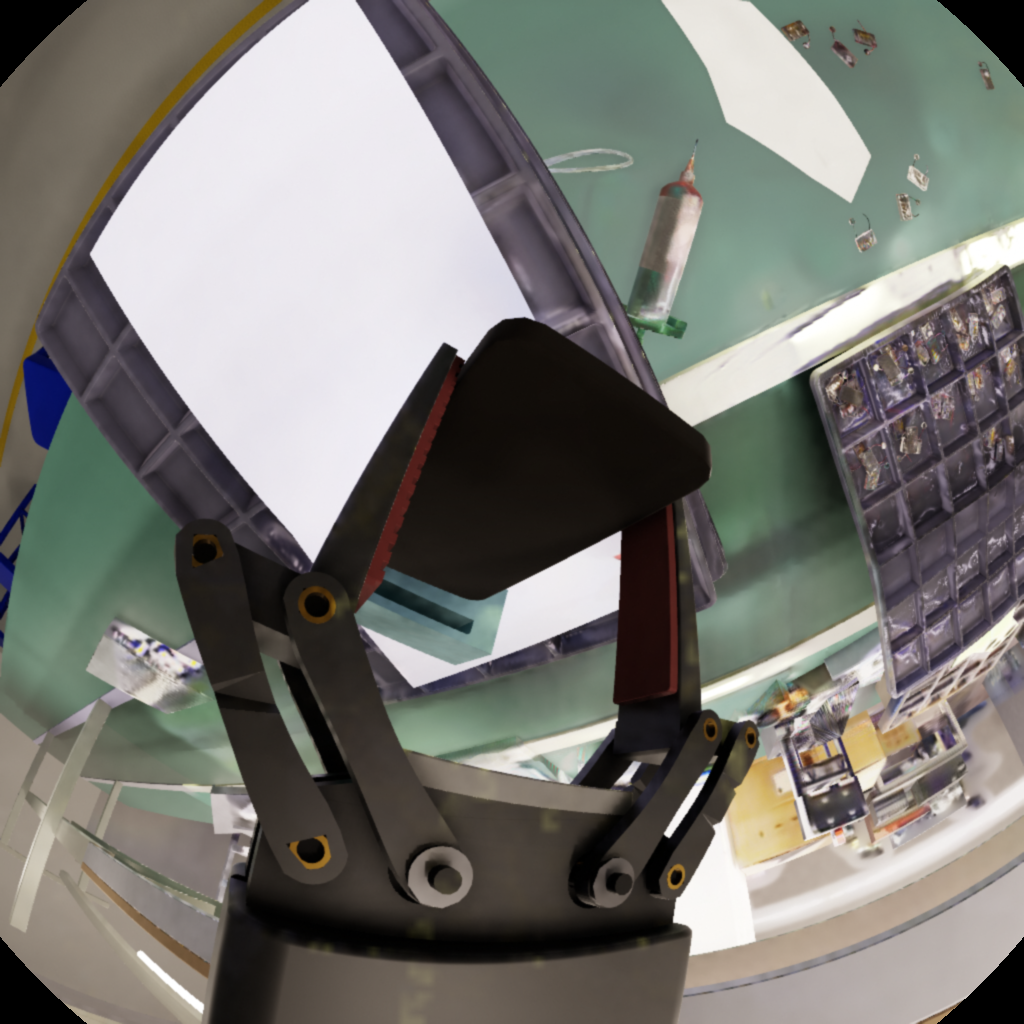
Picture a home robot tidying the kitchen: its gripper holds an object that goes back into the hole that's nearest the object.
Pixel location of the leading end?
(416, 571)

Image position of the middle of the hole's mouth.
(414, 602)

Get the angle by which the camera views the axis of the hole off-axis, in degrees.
24 deg

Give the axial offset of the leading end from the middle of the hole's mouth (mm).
26 mm

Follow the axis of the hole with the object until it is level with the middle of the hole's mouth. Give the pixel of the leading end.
(400, 584)

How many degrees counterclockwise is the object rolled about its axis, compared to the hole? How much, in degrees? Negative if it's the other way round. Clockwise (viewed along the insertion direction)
3

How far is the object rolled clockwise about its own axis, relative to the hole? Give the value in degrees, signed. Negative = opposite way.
-3

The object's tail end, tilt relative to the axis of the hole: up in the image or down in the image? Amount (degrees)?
down, 1 deg

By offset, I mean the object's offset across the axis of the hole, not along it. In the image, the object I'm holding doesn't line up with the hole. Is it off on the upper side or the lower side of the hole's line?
upper

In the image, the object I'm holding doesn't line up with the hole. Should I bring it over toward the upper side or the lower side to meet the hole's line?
lower

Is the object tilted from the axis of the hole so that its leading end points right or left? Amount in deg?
0 deg

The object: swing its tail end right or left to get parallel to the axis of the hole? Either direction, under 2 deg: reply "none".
none
